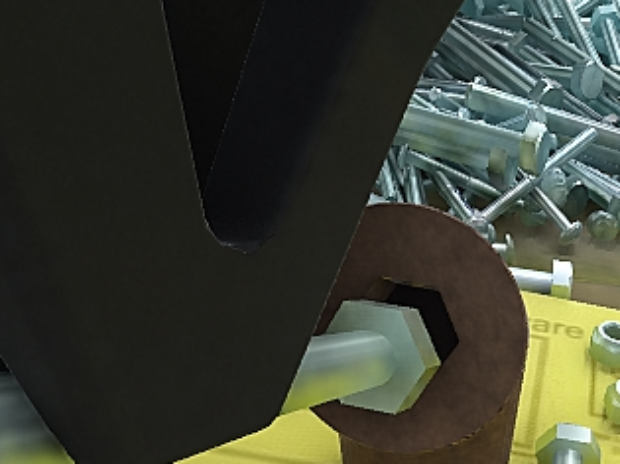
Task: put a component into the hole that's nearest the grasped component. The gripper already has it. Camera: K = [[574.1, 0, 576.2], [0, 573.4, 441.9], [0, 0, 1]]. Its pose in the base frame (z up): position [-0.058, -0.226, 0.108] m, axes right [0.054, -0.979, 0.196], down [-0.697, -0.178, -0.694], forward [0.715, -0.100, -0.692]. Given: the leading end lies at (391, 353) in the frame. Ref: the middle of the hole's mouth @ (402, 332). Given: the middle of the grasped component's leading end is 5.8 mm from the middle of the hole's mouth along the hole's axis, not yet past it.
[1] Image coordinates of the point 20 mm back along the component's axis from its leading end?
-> (290, 375)
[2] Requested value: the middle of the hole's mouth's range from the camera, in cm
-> 8.7 cm
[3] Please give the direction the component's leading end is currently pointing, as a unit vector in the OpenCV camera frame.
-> [0.20, -0.26, 0.95]
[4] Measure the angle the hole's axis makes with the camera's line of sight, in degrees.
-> 12.7
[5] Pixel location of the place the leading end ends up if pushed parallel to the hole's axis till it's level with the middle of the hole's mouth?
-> (401, 352)
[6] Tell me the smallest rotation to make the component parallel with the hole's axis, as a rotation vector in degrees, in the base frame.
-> [8, 8, 12]
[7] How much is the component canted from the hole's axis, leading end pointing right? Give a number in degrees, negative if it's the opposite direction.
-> +15.3
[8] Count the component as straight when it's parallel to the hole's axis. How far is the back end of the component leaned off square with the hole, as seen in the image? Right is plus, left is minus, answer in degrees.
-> -15.3°
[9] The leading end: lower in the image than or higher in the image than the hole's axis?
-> Lower
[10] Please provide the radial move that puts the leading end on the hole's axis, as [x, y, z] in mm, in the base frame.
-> [1.6, 0.2, 2.3]
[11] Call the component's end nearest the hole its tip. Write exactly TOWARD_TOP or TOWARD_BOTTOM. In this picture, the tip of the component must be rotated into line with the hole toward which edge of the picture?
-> TOWARD_BOTTOM
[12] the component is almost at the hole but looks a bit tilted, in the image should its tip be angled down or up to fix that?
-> its tip should be angled down.
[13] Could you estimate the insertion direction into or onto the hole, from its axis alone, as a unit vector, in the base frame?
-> [0.82, 0.00, -0.57]
